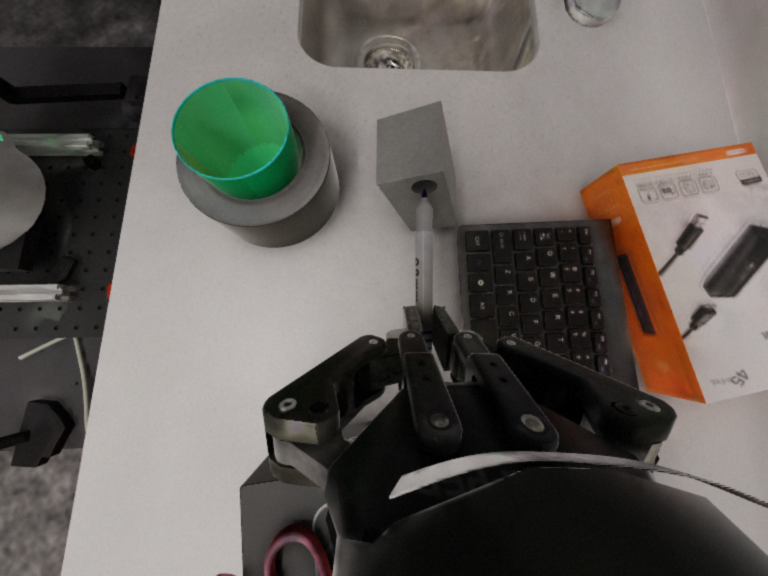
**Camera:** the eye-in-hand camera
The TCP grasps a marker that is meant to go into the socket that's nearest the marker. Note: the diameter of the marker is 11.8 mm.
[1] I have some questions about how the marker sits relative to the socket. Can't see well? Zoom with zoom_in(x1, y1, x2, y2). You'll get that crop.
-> zoom_in(360, 160, 460, 260)
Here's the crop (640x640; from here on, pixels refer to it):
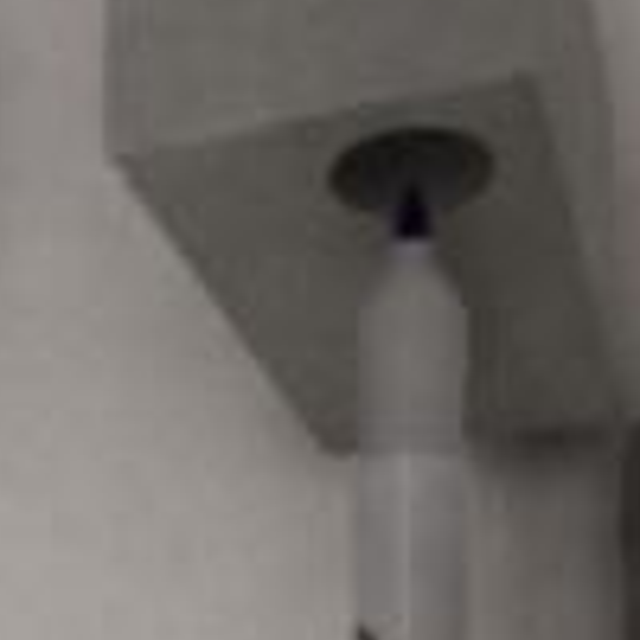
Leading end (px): [412, 181]
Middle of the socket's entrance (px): [411, 174]
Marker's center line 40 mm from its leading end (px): [411, 566]
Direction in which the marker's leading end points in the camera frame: [0.01, -1.00, 0.05]
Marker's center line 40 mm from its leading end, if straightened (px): [420, 553]
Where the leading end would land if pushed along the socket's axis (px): [412, 173]
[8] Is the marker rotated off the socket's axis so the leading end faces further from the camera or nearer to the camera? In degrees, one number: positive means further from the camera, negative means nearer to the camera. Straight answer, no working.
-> -7
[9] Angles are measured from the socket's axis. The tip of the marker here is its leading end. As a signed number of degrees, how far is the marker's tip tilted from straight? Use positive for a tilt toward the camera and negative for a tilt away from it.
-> +7°
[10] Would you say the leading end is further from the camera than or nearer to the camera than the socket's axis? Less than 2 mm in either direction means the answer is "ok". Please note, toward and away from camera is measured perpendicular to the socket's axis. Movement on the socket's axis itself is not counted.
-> ok
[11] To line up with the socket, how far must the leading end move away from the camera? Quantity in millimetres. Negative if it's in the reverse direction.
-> 0
